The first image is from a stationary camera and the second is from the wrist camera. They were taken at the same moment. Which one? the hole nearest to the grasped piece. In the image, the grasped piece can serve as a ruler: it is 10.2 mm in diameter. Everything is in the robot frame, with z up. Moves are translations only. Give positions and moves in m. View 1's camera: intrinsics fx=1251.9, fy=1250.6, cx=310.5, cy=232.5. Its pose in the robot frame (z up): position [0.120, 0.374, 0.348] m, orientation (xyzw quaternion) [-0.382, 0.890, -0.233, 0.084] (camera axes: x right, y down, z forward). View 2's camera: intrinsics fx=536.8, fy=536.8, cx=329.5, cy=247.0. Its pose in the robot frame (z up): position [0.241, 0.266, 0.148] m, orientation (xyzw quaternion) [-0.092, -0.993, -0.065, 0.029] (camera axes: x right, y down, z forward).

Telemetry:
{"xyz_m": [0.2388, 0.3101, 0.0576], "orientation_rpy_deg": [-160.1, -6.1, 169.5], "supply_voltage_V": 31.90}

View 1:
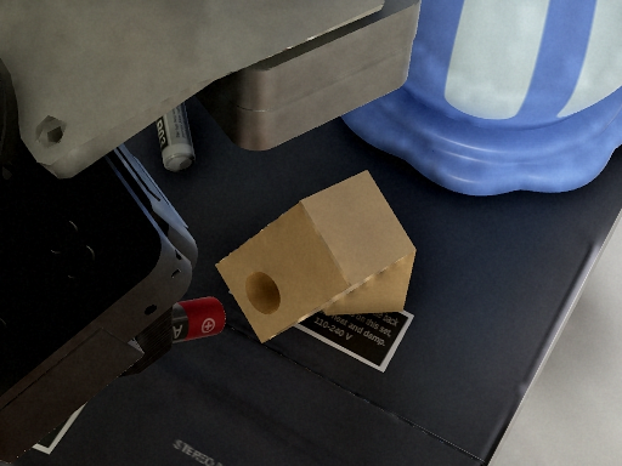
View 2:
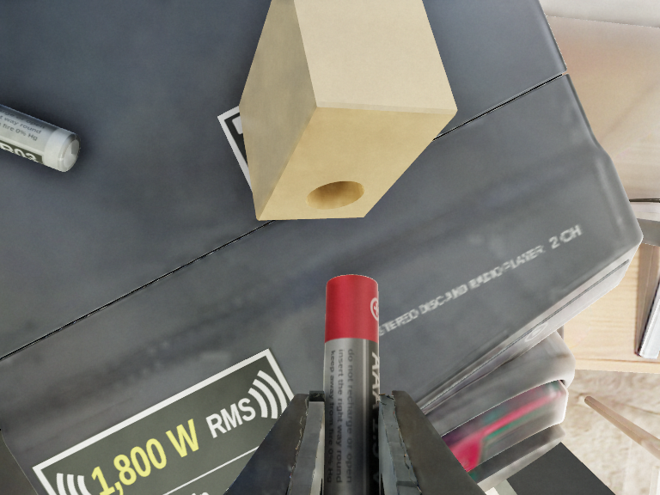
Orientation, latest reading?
[-160.1, -6.1, 169.5]

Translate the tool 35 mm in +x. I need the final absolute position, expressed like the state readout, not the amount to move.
[0.2738, 0.3101, 0.0576]
